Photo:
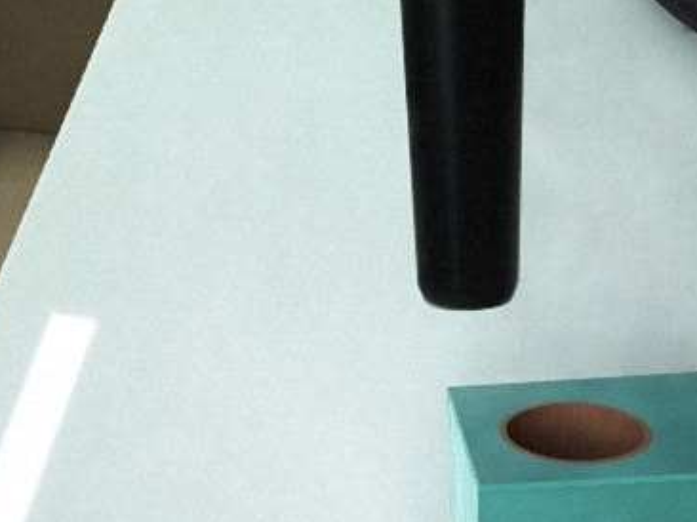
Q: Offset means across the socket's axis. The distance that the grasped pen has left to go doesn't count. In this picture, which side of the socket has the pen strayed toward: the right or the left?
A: It has strayed toward the left.

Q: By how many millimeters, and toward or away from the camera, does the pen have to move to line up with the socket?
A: 4.7 mm away from the camera.
